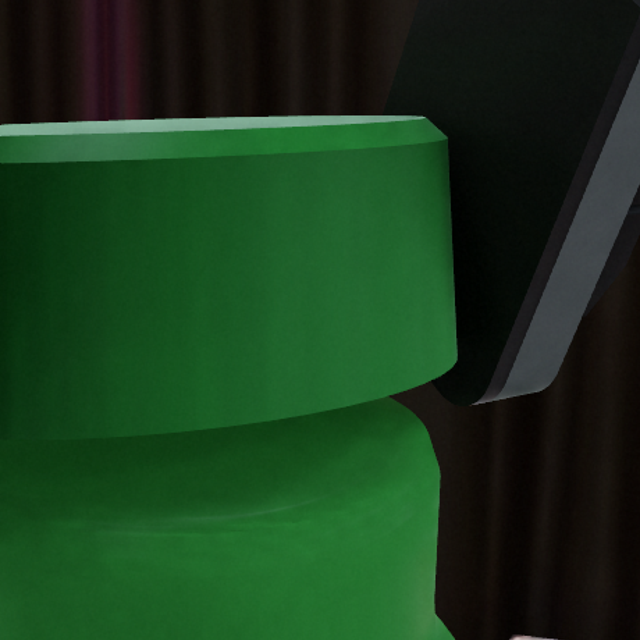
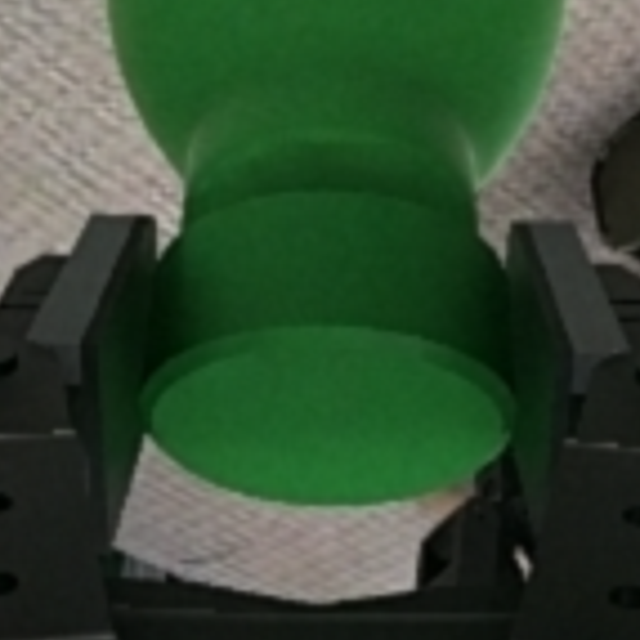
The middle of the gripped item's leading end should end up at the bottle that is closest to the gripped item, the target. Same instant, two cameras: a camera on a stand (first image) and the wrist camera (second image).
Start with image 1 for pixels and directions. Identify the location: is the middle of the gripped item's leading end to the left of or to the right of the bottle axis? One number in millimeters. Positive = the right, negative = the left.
-1.7
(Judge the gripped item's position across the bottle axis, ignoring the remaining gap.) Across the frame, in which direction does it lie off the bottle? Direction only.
left
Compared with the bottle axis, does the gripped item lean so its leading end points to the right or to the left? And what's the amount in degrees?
right, 4°
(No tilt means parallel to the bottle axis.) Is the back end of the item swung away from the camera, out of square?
Yes
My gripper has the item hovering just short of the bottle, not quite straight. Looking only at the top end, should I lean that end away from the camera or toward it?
Toward the camera.
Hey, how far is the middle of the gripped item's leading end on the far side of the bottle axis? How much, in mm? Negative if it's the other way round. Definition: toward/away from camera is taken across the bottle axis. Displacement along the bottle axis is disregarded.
2.8
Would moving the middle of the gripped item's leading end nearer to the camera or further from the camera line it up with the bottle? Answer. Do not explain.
nearer
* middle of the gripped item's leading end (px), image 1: [172, 372]
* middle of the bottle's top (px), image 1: [196, 438]
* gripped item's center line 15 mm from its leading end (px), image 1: [157, 160]
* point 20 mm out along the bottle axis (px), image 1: [199, 159]
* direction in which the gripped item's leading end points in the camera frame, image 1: [0.02, 0.99, 0.13]
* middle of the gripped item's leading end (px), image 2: [331, 297]
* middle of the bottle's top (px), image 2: [329, 251]
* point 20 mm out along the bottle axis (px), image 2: [325, 389]
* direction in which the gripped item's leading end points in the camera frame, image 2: [0.02, -0.71, 0.71]
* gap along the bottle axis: 4.0 mm
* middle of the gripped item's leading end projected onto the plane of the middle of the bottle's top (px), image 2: [331, 271]
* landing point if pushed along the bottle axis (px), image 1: [171, 425]
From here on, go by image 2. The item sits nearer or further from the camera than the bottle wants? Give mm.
Further, 3.2 mm.
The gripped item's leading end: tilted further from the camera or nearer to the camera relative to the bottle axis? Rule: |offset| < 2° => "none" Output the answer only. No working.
nearer
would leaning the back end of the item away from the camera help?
no
